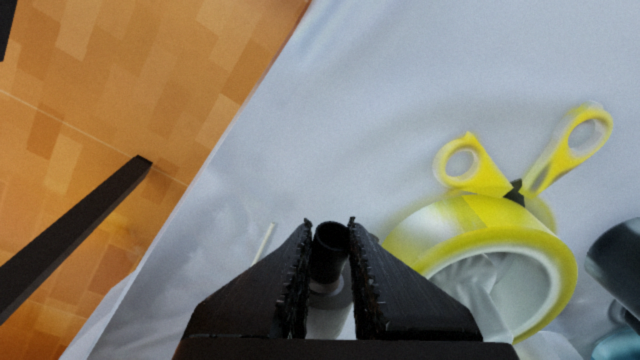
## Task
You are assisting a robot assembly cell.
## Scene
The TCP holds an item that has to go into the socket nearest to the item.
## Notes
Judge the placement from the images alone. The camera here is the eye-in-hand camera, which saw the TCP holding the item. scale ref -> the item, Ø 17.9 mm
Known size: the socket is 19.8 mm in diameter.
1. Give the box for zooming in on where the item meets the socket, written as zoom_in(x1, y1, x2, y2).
zoom_in(260, 210, 370, 320)
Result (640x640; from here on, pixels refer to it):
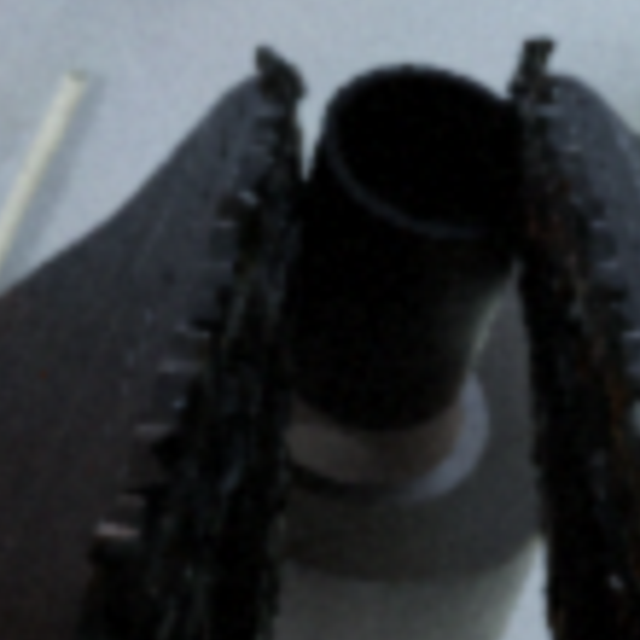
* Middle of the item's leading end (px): (365,348)
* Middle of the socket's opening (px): (352,390)
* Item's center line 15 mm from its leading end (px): (404,232)
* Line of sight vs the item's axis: 39 degrees
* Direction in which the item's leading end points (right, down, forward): [-0.21, 0.79, 0.57]
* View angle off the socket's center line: 46 degrees
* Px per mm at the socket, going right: 11.7
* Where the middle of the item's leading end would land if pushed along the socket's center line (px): (356,376)
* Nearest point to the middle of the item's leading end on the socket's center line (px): (361,361)
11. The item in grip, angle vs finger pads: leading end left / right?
Left
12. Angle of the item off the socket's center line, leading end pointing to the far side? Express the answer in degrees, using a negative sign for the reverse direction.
8
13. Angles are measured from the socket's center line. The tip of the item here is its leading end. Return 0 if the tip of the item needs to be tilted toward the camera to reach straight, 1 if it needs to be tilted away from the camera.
0
